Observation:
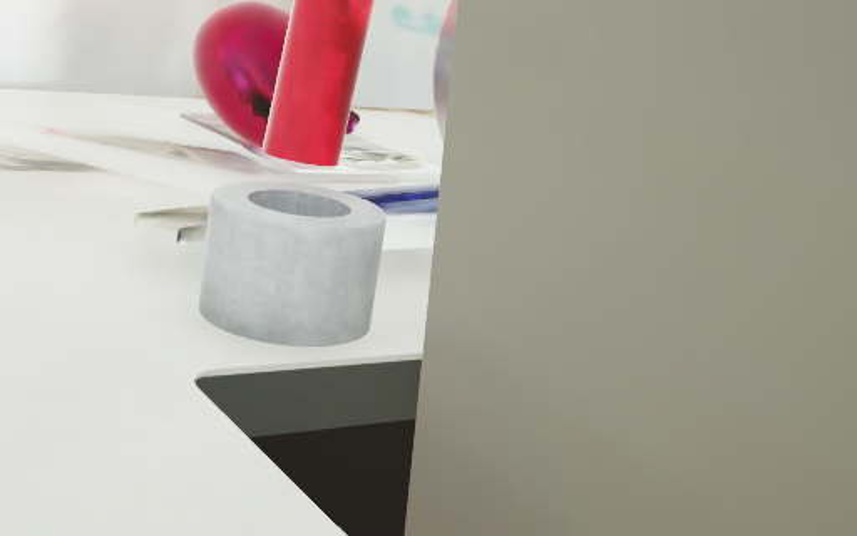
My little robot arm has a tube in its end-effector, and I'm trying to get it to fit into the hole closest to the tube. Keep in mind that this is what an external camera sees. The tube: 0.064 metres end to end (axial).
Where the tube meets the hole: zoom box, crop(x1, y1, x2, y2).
crop(90, 0, 440, 350)
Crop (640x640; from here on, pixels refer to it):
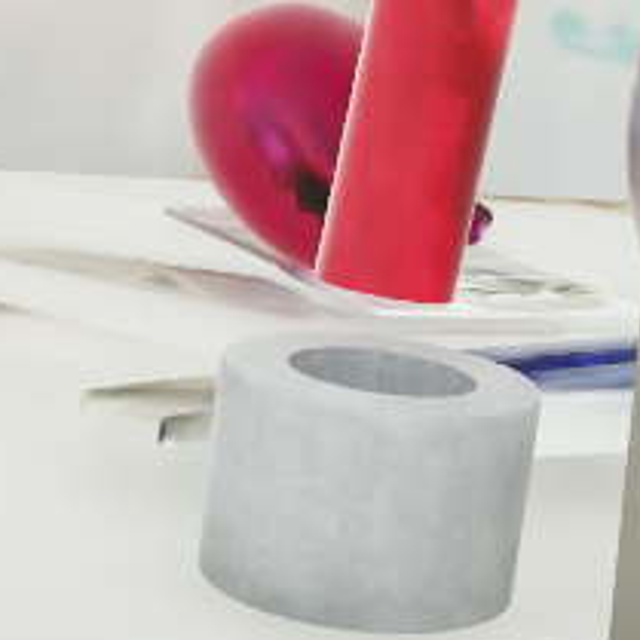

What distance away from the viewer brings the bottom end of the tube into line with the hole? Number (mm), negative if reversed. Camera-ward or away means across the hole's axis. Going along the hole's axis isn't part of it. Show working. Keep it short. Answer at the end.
Bottom at [382, 293], hole at [383, 371]
Gap along the axis ≈ 6.9 mm
Pushed straight in, it lands at [373, 363]
Its miss has a component of 7.1 px away from the viewer
Scale that way ≈ 2.46 px/mm
Offset = 7.1 / 2.46 = 2.9 mm
So: -2.9

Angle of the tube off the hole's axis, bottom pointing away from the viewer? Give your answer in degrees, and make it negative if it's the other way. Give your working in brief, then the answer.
If it were straight, the tube would be seen about 78° from end-on
It's seen about 82° from end-on
Its rear end leans 82 - 78 = 4° away from the viewer, so its bottom points toward the viewer
So: -4

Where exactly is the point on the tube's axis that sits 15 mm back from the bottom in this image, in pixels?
[422, 141]

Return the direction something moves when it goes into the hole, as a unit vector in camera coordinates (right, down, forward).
[-0.16, 0.95, 0.27]

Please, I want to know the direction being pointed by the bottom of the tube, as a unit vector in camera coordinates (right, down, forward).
[-0.27, 0.94, 0.19]

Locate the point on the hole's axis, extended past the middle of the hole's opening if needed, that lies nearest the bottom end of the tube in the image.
[392, 301]

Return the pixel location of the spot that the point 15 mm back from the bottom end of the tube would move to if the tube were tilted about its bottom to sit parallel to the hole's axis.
[402, 138]

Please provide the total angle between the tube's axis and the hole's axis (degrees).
8
